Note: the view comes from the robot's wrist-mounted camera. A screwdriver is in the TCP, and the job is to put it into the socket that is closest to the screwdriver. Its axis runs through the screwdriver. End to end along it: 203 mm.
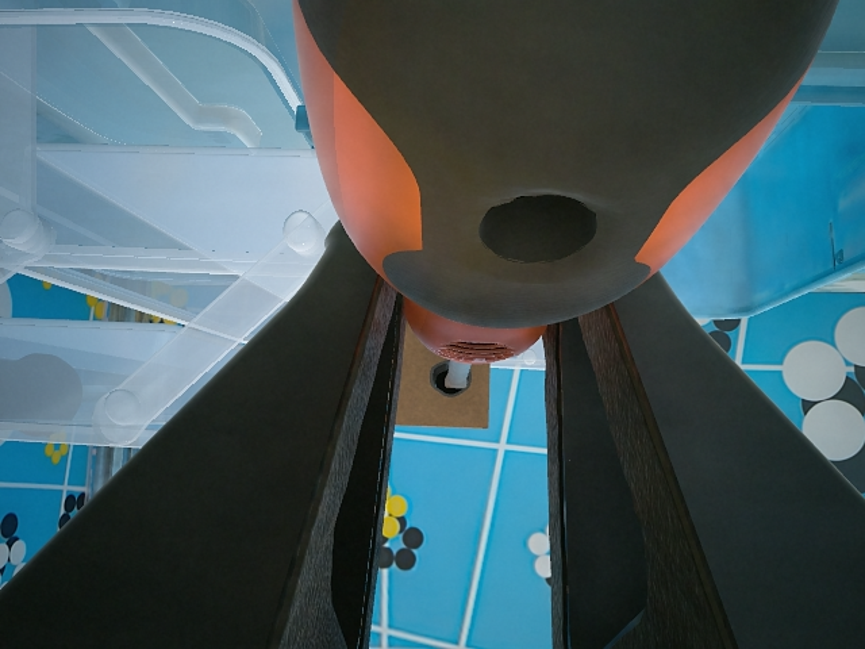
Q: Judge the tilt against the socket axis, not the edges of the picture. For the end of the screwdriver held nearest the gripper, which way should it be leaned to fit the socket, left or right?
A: left
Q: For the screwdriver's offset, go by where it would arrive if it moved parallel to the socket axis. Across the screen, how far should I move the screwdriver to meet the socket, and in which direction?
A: 1.2 mm to the left
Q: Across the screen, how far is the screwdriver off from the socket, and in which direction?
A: 1.2 mm to the right
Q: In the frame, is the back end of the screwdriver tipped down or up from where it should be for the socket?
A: up
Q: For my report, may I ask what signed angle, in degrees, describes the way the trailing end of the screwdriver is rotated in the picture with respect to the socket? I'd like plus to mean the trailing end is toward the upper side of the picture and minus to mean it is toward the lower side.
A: +5.2°
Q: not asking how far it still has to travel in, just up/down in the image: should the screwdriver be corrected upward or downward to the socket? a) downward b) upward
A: b
